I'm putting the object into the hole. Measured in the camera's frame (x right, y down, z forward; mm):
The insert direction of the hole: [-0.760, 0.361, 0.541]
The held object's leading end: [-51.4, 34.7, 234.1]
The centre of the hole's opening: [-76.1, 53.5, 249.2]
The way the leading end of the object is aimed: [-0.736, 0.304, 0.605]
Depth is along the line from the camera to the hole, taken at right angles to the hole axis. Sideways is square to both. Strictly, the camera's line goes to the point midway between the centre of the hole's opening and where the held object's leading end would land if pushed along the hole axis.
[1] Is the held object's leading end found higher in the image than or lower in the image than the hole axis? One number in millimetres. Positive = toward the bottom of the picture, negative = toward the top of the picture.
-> -6.7

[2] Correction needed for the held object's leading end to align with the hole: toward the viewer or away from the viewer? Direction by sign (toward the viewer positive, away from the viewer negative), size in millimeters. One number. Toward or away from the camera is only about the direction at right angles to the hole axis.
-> 3.2

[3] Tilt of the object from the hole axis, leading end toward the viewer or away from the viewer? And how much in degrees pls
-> 4° away

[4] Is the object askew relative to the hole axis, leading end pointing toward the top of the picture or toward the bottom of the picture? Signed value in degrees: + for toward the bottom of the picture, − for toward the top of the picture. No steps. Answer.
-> -3
